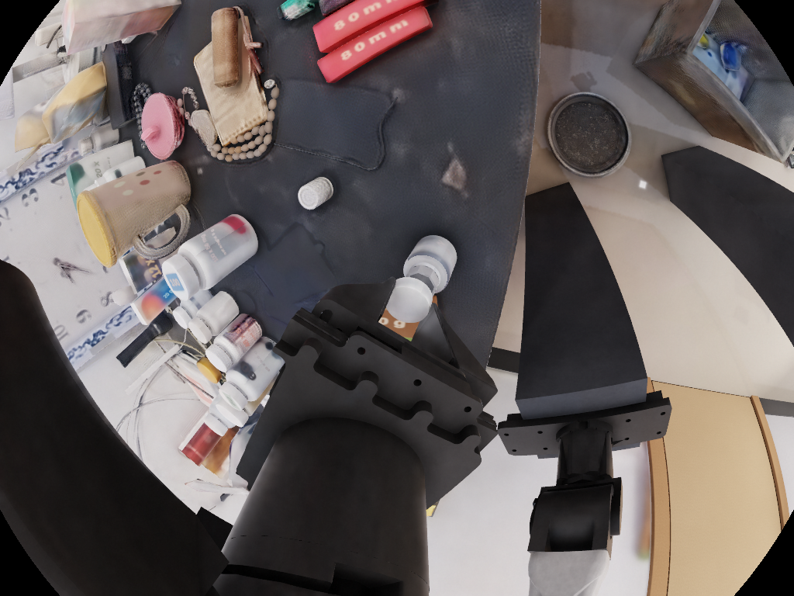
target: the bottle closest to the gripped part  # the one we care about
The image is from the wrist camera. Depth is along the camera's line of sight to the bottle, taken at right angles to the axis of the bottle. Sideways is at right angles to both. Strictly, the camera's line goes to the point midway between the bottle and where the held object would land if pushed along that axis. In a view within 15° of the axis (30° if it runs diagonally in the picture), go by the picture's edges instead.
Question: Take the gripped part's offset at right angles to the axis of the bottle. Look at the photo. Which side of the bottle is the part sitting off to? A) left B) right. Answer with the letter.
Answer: A

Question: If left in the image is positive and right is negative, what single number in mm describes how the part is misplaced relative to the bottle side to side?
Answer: +2.2 mm

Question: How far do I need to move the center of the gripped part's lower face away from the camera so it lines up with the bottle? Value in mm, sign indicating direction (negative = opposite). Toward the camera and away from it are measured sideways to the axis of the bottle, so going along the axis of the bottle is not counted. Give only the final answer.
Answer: 0.0

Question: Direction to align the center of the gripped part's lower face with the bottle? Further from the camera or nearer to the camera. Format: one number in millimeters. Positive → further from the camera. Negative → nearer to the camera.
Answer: 0.0

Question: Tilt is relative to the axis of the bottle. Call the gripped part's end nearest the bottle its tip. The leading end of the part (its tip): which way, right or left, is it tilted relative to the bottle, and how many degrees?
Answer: Left, 6°

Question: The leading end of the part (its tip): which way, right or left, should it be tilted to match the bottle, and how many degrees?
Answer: Right, 6°

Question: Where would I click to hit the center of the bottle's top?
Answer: (419,285)

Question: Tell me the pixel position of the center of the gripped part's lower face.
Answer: (410,294)

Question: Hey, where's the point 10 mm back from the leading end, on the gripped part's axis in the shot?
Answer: (407,304)

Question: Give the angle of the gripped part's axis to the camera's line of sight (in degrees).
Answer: 39

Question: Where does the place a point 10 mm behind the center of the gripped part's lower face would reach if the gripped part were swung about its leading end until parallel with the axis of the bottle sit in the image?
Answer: (405,304)

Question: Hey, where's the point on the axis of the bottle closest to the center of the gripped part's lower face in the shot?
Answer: (413,296)

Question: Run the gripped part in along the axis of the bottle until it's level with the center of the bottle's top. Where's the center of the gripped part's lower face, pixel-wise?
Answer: (416,284)
